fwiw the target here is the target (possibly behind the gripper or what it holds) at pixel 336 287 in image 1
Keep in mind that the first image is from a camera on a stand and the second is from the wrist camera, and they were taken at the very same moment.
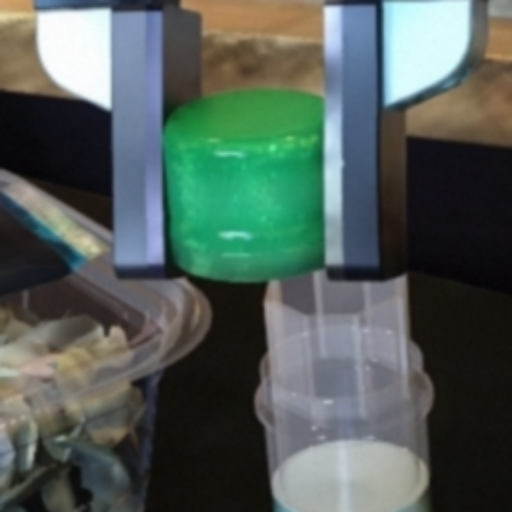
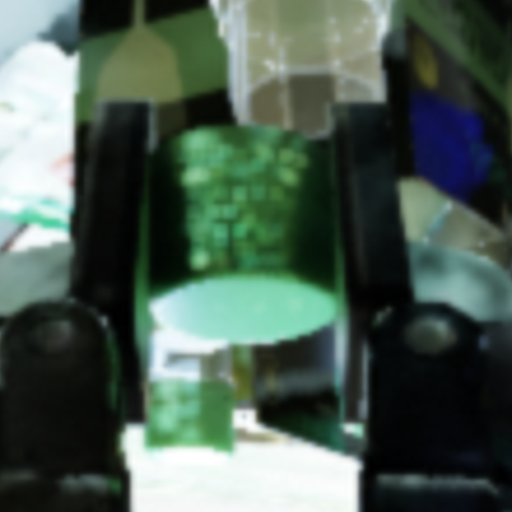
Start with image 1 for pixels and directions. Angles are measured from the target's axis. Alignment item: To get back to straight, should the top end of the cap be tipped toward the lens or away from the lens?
The top end should be tipped 4° toward the lens.

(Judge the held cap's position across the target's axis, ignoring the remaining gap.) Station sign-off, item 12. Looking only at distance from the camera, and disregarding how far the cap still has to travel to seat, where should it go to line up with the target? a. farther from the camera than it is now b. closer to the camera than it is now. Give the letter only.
a

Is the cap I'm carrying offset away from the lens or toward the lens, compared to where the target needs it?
It's offset toward the lens.

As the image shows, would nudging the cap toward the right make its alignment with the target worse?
No
